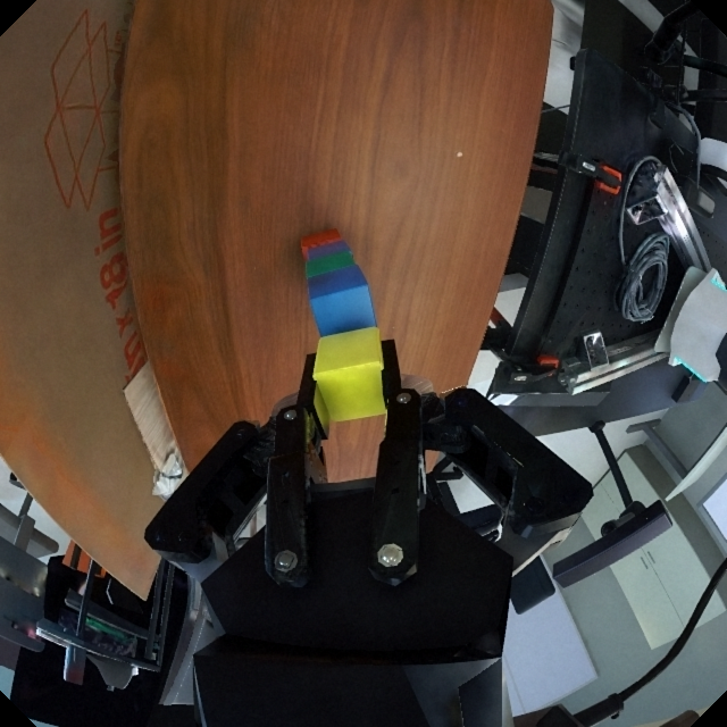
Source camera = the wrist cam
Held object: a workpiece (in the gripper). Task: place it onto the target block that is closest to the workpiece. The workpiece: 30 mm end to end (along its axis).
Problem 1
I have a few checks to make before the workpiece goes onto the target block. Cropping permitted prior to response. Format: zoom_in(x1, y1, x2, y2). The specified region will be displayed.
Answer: zoom_in(260, 210, 440, 390)
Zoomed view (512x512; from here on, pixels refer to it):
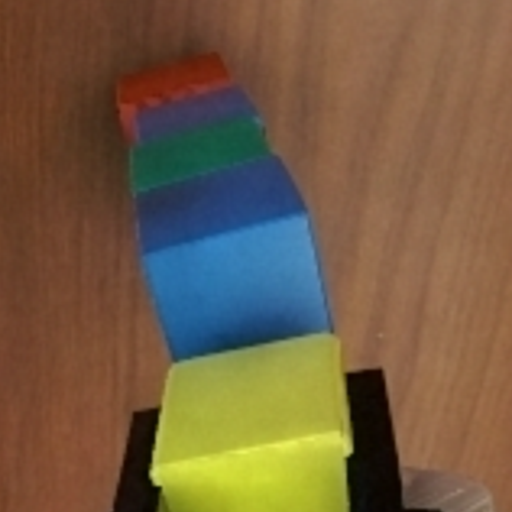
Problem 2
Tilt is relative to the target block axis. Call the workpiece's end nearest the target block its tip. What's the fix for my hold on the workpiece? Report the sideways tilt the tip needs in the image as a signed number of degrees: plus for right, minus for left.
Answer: -10°
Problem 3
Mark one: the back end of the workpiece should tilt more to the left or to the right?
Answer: right
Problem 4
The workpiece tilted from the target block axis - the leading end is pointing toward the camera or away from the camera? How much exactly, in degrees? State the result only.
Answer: Away, 3°
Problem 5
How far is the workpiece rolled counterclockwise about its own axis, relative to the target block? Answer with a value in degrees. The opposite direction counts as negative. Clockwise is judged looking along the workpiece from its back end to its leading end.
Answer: 1
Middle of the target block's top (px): [262, 381]
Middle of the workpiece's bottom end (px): [271, 414]
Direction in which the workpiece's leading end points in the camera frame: [-0.01, -0.58, 0.81]
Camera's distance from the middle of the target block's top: 17.2 cm
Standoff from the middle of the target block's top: 0.96 cm
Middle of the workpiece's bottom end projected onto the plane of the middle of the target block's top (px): [262, 384]
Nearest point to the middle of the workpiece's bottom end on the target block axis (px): [272, 410]
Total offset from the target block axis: 0.06 cm
